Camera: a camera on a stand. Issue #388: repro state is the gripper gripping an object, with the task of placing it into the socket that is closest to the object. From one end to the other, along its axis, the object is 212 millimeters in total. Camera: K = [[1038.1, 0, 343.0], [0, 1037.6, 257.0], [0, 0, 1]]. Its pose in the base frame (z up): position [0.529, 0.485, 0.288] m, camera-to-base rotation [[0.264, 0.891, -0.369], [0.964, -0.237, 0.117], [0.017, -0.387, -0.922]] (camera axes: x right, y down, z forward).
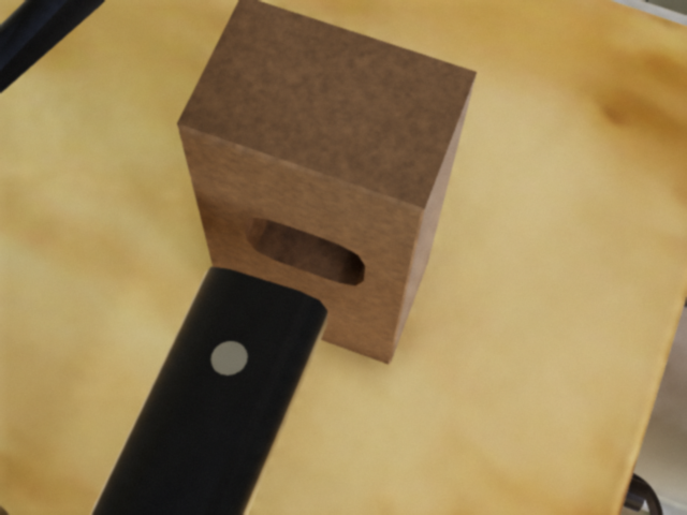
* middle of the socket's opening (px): [304, 252]
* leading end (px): [268, 295]
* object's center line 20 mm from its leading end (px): [230, 383]
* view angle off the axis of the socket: 69°
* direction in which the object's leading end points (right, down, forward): [0.35, -0.86, 0.38]
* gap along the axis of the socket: 15.5 mm
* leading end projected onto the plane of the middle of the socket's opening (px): [295, 231]
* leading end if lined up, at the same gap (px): [277, 314]

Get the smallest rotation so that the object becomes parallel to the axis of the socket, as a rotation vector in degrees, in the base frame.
[0, 0, 0]

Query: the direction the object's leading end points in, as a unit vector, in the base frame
[-0.81, 0.59, -0.01]

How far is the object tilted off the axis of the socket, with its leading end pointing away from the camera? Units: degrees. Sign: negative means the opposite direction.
1

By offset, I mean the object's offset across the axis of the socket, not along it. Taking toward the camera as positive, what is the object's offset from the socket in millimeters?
9.1 mm

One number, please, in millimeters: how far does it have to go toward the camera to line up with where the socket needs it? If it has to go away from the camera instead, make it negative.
-9.1 mm

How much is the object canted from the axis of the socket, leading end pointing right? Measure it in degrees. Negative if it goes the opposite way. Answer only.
0

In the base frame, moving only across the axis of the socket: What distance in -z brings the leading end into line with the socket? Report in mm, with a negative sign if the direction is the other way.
9.6
